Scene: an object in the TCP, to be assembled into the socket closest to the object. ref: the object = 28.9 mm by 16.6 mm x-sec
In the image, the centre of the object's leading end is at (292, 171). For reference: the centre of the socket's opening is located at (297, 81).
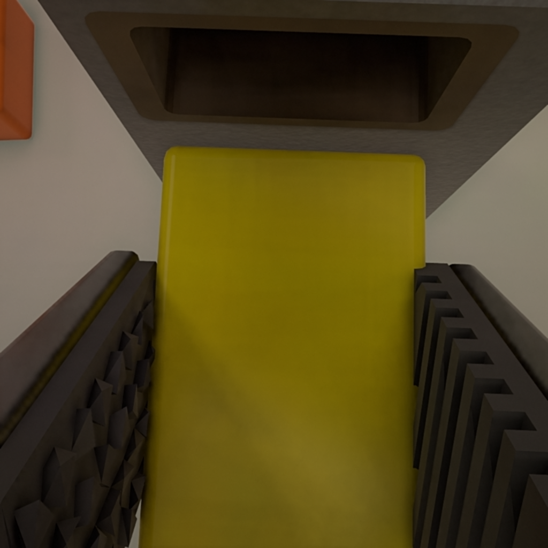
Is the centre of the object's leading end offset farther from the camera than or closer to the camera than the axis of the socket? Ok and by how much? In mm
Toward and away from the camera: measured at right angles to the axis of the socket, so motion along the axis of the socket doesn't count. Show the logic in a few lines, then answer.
Leading end at (292, 171), socket at (297, 81)
Gap along the axis ≈ 6.7 mm
Pushed straight in, it lands at (295, 118)
Its miss has a component of 36.5 px farther from the camera
Scale that way ≈ 3.71 px/mm
Offset = 36.5 / 3.71 = 9.8 mm
Final answer: Farther, 9.8 mm
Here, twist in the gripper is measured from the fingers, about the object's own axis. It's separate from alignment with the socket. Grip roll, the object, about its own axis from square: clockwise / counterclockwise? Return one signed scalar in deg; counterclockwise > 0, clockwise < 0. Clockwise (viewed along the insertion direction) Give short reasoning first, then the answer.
Across its leading end, its midline runs from (175, 166) to (410, 175)
Square in the fingers, that would run from (175, 167) to (411, 174)
So it's rolled about 1° clockwise
Final answer: -1
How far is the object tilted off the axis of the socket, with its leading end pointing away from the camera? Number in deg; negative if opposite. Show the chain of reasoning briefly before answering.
If it were straight, the object would be seen about 72° from end-on
It's seen about 72° from end-on
Its tail end leans 72 - 72 = 0°
Final answer: 0
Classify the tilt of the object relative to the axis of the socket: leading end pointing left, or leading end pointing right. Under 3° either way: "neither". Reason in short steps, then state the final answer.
Leading end at (292, 171)
30 mm back along its center line: (284, 422)
If it were straight, that would be at (282, 422)
The difference has a component of 1.6 px right
At about 8.7 px/mm, that's 1.6 / 8.7 = 0.2 mm
Its tail end leans asin(0.2 / 30) = 0° that way
Final answer: neither
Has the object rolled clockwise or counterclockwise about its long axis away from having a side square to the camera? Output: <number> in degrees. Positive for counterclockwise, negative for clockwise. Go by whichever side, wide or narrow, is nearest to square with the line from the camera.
-1
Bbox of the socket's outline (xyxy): [125, 25, 477, 123]
